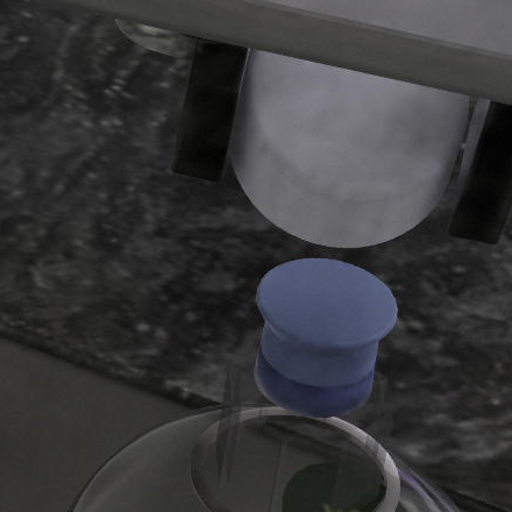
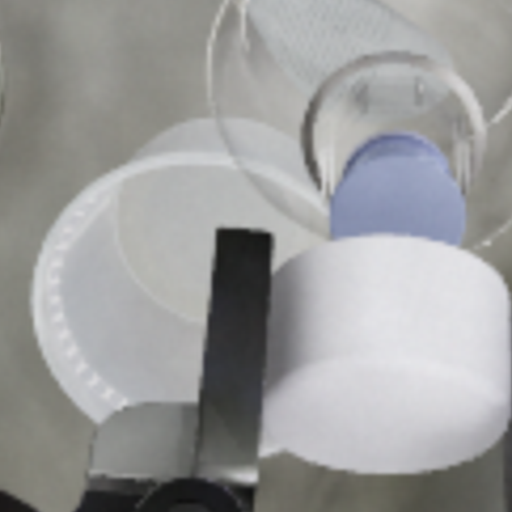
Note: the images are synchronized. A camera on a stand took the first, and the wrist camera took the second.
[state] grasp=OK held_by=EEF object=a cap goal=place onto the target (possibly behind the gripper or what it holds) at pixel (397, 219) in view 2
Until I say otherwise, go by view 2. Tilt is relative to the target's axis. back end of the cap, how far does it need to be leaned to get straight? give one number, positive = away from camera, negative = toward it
-31°

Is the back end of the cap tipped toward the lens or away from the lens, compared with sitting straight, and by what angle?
Away from the lens, 31°

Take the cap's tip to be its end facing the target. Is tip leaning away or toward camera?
toward

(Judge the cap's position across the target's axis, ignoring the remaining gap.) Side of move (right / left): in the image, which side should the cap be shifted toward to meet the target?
Right

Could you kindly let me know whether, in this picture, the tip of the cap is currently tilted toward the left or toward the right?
The tip is tilted toward the right.

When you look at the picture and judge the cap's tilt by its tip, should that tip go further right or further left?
The tip should go further left.

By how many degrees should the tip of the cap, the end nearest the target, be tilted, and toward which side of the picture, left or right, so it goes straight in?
3° to the left
